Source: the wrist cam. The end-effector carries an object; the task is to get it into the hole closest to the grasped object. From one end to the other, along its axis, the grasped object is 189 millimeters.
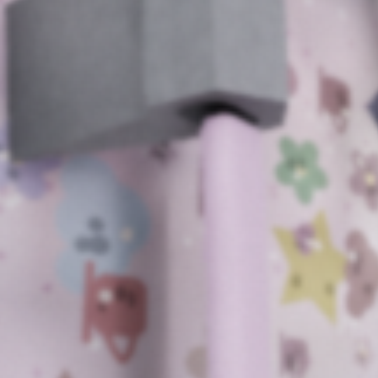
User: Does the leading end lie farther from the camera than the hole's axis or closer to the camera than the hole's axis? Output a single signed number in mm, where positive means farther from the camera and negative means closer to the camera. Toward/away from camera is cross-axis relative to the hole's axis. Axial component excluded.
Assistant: -2.9

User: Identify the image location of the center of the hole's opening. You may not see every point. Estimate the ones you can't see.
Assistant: (218, 117)

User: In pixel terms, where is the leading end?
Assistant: (232, 120)

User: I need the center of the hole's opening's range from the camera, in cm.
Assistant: 14.5 cm

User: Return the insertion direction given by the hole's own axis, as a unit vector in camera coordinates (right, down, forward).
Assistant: [-0.04, -1.00, 0.03]

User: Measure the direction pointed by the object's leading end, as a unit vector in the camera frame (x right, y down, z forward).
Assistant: [-0.03, -1.00, 0.03]

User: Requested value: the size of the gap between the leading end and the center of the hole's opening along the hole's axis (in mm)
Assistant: 1.7

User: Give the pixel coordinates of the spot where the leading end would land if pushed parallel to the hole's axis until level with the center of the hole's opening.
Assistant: (232, 112)
